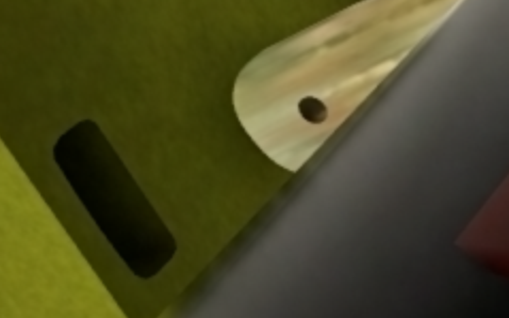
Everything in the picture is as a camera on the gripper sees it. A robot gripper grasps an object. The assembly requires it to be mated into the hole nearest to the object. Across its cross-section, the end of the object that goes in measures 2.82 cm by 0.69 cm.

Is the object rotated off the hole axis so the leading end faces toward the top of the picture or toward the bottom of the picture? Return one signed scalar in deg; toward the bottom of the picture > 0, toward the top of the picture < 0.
8
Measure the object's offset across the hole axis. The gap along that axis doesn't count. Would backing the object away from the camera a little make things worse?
Yes
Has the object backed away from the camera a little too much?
Yes
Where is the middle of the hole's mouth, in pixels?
[115, 201]
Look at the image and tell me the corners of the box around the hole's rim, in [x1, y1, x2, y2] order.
[54, 121, 175, 276]
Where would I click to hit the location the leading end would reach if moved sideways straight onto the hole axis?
[176, 183]
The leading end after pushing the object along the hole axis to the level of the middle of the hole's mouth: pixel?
[200, 149]
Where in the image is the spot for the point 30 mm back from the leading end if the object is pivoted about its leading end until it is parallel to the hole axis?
[376, 97]
